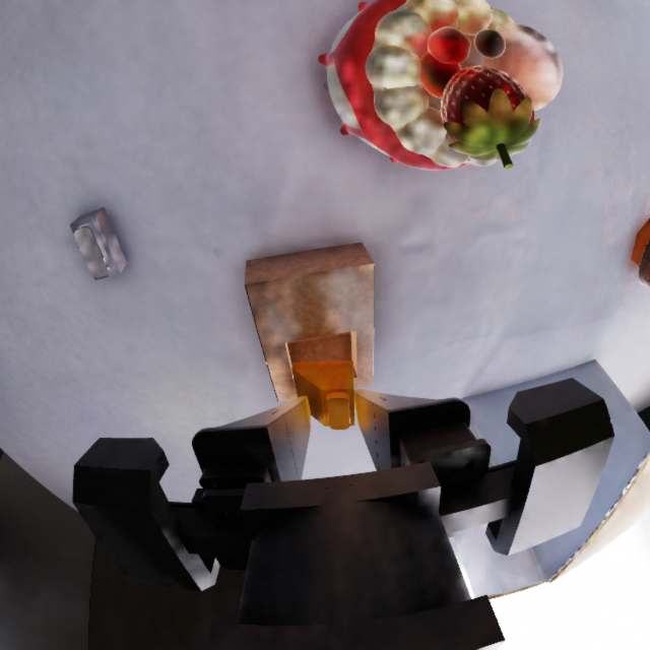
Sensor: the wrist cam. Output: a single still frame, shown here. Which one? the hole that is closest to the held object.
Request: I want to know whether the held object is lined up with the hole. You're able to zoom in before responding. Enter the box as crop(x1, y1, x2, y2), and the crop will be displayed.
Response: crop(240, 310, 380, 450)
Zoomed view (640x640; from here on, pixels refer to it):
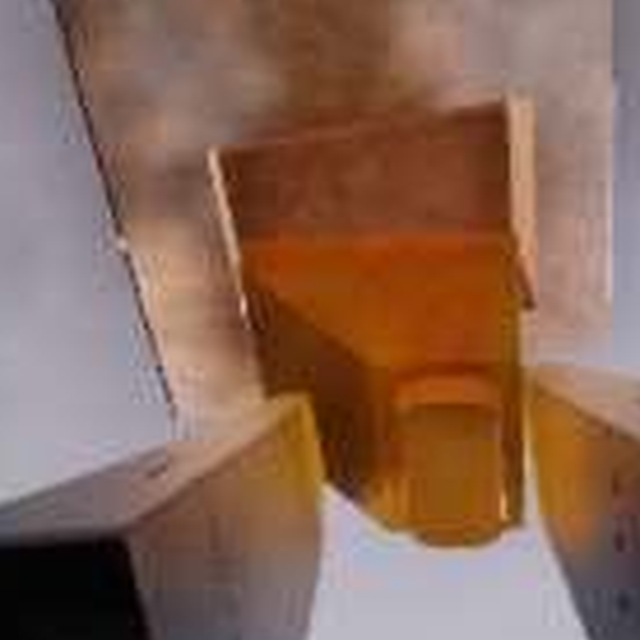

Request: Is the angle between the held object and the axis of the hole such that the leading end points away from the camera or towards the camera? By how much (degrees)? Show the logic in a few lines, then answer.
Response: If it were straight, the held object would be seen about 50° from end-on
It's seen about 48° from end-on
Its rear end leans 50 - 48 = 2° towards the camera, so its leading end points away from the camera
Answer: 2° away

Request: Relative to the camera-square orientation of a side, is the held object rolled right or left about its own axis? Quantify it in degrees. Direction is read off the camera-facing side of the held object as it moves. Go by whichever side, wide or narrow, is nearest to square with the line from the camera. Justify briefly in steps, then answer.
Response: Across its leading end, its midline runs from x=259, y=331 to x=522, y=325
Square to the camera, that would run from x=257, y=321 to x=521, y=335
So it's rolled about 6° left
Answer: 6° left

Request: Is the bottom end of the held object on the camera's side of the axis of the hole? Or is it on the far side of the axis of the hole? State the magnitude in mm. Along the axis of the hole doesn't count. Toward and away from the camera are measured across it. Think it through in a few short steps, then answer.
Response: Leading end at x=389, y=329, hole at x=384, y=237
Gap along the axis ≈ 3.8 mm
Pushed straight in, it lands at x=384, y=306
Its miss has a component of 67.6 px away from the camera
Scale that way ≈ 5.66 px/mm
Offset = 67.6 / 5.66 = 11.9 mm
Answer: 11.9 mm to the far side

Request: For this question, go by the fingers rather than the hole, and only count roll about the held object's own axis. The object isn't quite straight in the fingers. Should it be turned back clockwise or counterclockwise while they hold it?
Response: It should be turned back counterclockwise, 2 degrees.

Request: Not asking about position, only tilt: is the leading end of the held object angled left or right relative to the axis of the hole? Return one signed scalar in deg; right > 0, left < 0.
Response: 11

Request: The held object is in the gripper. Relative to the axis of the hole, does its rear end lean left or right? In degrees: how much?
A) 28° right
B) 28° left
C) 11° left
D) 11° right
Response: C

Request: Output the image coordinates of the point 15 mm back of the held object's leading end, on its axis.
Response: x=384, y=426

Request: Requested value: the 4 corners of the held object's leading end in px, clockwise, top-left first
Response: x=240, y=237, x=519, y=230, x=523, y=409, x=276, y=413

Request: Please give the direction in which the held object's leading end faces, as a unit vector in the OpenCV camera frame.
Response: [0.04, -0.62, 0.78]

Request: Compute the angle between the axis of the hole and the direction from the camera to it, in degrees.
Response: 46

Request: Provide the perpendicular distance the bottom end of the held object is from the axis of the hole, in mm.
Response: 12.1
